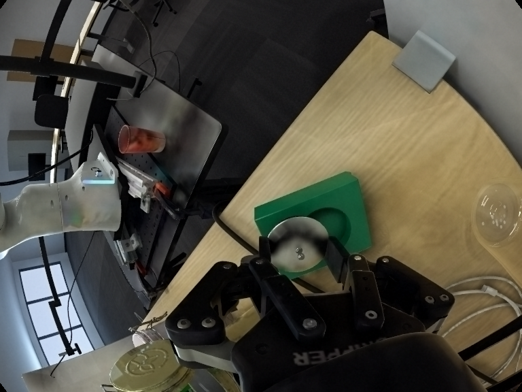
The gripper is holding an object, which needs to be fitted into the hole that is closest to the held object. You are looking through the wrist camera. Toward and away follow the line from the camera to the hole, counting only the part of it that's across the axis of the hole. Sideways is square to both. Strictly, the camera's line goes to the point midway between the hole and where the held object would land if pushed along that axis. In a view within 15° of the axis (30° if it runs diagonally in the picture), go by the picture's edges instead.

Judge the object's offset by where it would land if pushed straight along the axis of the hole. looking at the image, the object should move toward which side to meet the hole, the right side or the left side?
the right side

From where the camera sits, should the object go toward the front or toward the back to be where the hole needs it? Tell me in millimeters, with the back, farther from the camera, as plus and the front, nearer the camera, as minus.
+21.9 mm

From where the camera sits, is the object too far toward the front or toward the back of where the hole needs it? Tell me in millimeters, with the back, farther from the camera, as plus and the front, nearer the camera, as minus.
-21.9 mm

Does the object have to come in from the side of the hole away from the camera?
No
